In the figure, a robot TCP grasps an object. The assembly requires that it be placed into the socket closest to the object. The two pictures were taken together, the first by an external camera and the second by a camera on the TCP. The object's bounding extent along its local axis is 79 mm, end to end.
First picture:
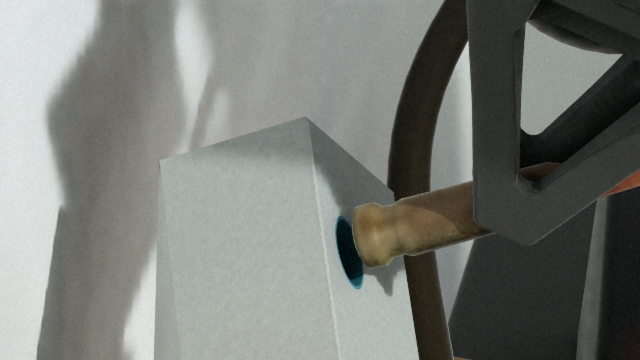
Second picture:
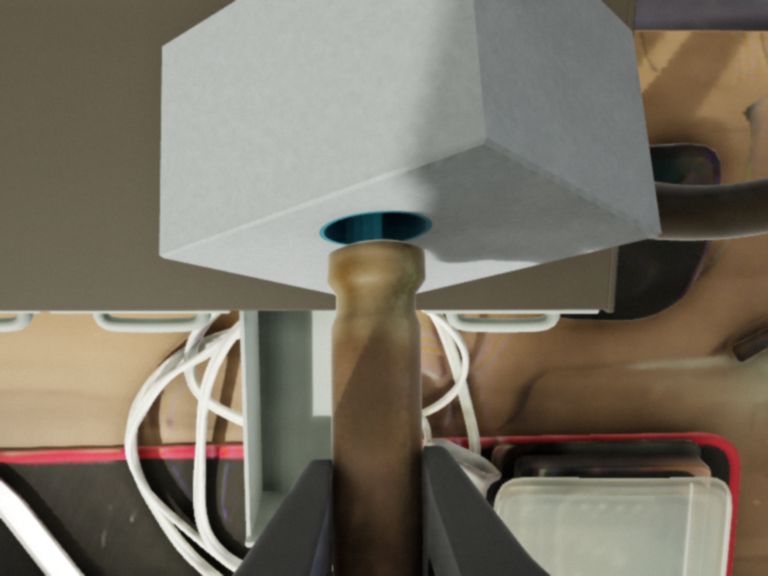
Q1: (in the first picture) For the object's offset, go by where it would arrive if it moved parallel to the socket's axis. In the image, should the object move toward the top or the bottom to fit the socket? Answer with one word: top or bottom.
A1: bottom

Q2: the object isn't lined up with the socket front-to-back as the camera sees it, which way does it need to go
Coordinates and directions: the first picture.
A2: back, away from the camera

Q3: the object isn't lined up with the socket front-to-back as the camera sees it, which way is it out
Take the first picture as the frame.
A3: forward, toward the camera
